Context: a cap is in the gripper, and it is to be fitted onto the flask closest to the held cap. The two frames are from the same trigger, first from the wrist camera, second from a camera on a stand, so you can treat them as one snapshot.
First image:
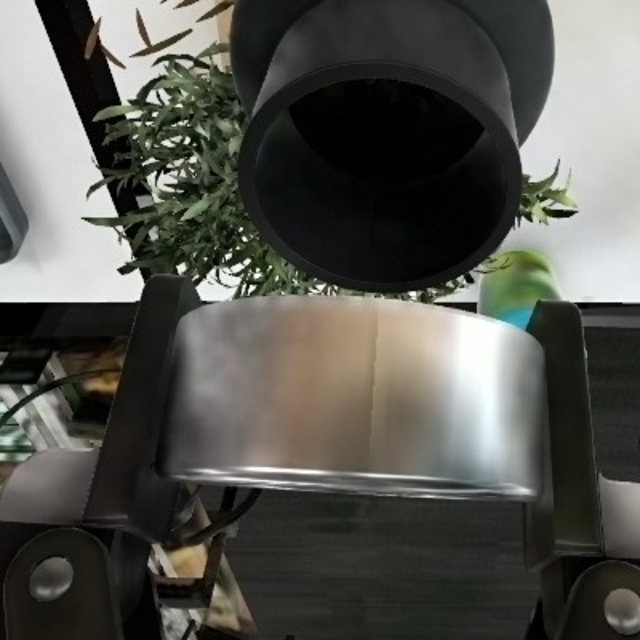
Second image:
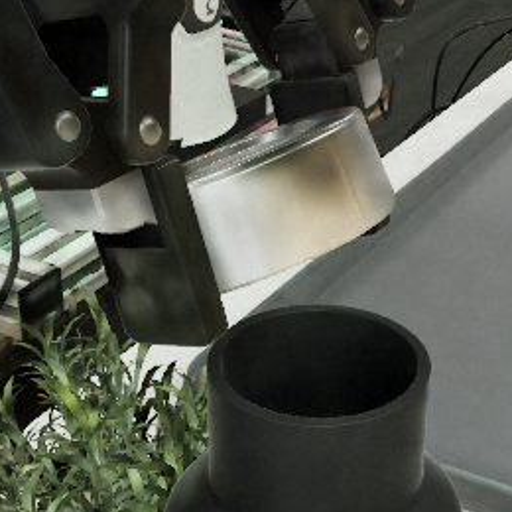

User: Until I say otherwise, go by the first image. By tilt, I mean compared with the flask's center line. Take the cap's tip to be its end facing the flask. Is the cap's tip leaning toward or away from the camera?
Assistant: It's leaning toward the camera.

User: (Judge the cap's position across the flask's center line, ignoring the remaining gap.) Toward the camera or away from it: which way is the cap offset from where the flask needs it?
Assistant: Away
